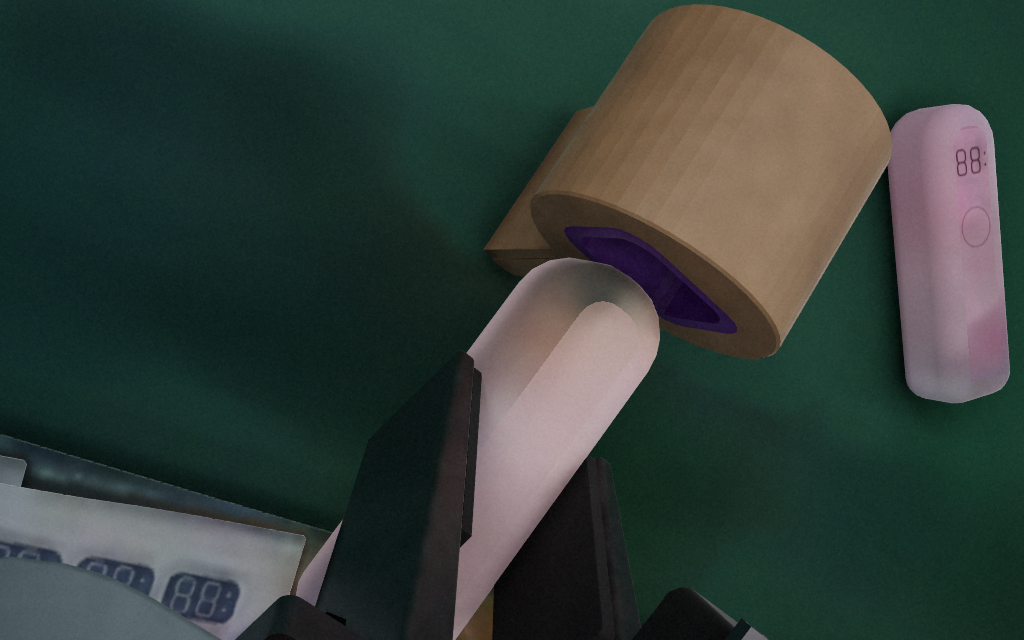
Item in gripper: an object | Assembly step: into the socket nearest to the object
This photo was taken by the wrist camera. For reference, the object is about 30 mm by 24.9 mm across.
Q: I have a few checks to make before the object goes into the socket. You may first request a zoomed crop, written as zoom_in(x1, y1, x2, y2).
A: zoom_in(360, 170, 830, 640)
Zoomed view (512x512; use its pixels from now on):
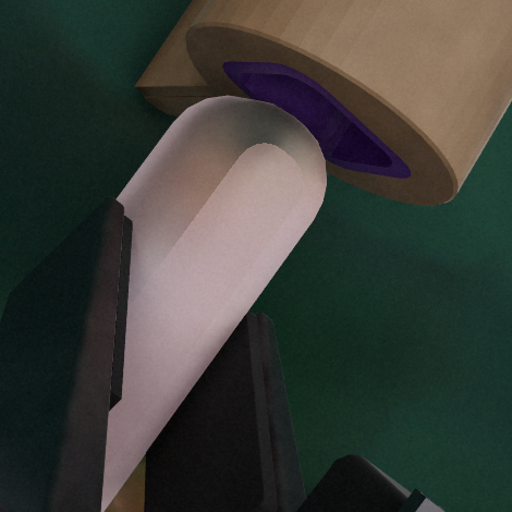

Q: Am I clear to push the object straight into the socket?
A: No. Swing the object's rear end 4 degrees to the right and 5 degrees nearer to the camera, pivoting on its leading end. Twist it 6 degrees clockwise, as seen from its rear end. Shift the object 5.8 mm to the right. Then slide it straight in.

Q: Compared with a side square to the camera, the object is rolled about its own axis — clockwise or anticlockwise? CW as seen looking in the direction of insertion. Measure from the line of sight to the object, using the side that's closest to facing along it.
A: Clockwise

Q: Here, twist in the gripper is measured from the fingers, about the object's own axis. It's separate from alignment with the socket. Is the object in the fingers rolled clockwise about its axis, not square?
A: Yes
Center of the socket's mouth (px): x=315, y=120
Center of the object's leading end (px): x=282, y=116
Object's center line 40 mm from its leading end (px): x=161, y=281
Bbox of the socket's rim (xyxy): [240, 72, 391, 167]
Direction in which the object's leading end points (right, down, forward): [0.59, -0.80, 0.11]
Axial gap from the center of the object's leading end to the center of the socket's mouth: 3.0 mm
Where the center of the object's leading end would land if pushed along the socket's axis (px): x=290, y=103
